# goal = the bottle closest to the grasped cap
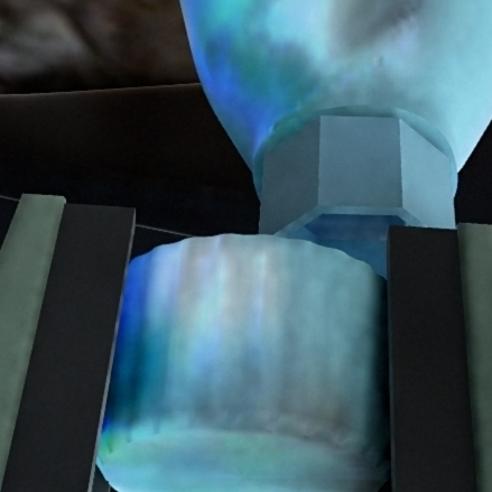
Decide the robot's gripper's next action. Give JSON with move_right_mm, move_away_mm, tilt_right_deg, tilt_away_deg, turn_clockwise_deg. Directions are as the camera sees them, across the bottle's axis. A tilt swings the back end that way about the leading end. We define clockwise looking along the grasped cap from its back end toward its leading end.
{"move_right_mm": 11.8, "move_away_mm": 12.9, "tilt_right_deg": 1, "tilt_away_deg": -15, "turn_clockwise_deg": 0}
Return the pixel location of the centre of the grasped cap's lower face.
(255, 300)
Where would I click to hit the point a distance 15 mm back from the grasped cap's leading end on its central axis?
(245, 433)
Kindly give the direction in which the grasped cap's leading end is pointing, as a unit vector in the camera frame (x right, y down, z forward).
[0.01, -0.79, 0.62]
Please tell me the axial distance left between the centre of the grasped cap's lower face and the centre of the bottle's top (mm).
15 mm
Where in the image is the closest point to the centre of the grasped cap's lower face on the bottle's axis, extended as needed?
(355, 375)
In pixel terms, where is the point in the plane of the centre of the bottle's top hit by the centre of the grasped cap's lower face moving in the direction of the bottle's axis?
(262, 200)
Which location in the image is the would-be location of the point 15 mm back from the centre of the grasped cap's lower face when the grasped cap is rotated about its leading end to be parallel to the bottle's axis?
(246, 414)
